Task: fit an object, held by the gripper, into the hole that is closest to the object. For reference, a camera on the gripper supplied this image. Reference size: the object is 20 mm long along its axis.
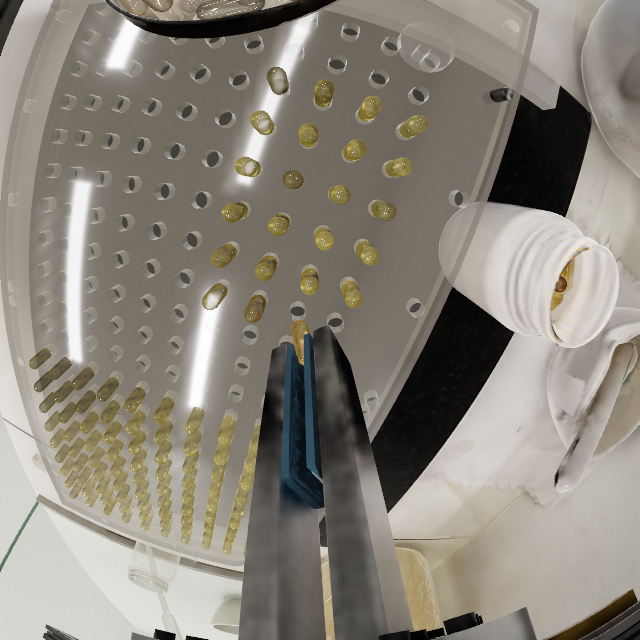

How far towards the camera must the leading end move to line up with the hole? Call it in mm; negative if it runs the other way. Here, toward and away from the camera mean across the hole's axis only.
1.6
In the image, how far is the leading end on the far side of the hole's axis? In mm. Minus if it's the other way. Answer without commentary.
1.6
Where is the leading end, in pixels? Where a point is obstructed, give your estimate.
(297, 322)
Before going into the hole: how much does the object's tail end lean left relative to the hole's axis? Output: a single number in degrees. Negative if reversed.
-13
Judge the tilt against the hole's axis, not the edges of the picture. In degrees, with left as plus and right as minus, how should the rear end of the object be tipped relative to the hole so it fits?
+13°
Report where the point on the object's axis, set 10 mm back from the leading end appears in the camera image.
(302, 342)
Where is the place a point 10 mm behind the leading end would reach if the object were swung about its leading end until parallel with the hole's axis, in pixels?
(296, 334)
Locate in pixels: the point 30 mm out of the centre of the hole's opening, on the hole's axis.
(293, 353)
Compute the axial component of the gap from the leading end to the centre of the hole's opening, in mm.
3.9
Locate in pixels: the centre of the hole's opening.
(297, 314)
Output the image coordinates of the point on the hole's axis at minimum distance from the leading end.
(296, 318)
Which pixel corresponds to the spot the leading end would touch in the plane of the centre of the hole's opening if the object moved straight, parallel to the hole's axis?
(298, 318)
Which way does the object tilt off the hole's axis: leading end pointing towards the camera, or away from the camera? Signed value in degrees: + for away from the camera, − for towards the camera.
-20
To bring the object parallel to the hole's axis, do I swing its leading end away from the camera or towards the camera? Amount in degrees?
20 degrees away
